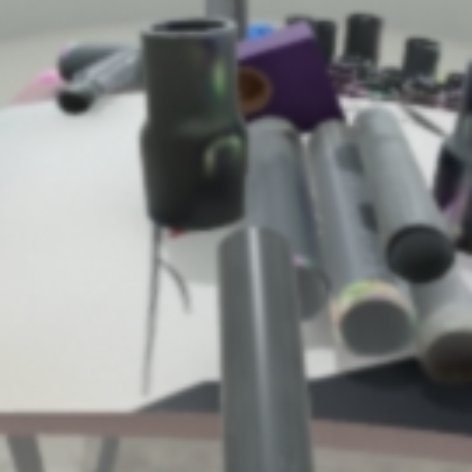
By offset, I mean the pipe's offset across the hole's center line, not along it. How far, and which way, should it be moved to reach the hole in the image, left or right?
3.9 mm left
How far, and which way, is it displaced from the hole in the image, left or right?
3.9 mm right
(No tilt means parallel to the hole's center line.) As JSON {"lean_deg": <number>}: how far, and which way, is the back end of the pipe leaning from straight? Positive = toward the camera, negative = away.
{"lean_deg": -14.2}
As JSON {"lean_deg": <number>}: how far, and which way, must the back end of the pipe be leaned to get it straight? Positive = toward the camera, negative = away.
{"lean_deg": 14.2}
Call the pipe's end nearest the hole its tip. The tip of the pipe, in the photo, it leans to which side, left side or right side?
left
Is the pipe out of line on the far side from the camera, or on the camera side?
On the camera side, 6.0 mm.
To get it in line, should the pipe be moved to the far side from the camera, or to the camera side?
To the far side from the camera, 6.0 mm.
